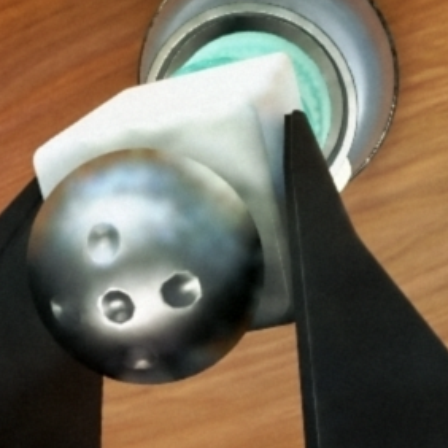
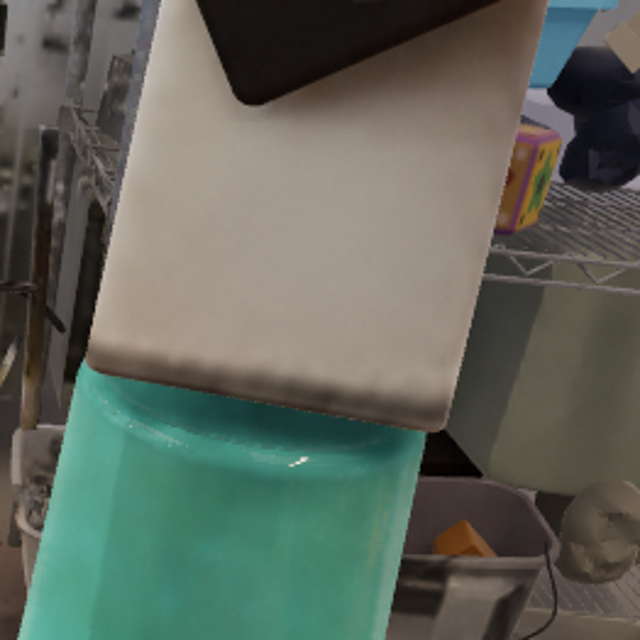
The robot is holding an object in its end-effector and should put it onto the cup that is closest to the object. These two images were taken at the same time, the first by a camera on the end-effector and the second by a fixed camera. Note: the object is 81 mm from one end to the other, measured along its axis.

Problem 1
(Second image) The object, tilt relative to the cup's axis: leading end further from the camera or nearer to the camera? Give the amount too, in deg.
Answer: Further, 1°
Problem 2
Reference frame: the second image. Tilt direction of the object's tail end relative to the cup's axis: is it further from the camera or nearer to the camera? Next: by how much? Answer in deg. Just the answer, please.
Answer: Nearer, 1°
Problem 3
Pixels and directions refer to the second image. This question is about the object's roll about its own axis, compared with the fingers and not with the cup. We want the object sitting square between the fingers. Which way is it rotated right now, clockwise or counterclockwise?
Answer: Right now it's rotated counterclockwise, by 7°.
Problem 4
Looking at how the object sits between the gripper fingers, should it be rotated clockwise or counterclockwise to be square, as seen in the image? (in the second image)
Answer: Clockwise
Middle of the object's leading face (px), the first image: x=224, y=153
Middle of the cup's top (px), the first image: x=224, y=149
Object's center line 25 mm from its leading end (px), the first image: x=205, y=180
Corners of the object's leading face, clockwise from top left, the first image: x=121, y=89, x=289, y=49, x=327, y=217, x=164, y=251
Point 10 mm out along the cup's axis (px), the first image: x=219, y=157
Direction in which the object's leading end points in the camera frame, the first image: [0.05, -0.19, 0.98]
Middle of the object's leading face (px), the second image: x=262, y=342
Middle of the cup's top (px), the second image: x=251, y=383
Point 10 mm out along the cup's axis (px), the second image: x=270, y=296
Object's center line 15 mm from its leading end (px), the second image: x=293, y=207
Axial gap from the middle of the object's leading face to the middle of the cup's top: 4.7 mm
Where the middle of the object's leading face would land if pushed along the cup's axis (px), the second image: x=253, y=382
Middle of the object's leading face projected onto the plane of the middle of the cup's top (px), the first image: x=226, y=149
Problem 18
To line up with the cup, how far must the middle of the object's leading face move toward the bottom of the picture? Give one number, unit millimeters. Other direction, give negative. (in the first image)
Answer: -0.1
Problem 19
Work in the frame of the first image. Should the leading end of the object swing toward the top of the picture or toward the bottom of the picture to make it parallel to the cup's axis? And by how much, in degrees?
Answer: Down, 1°
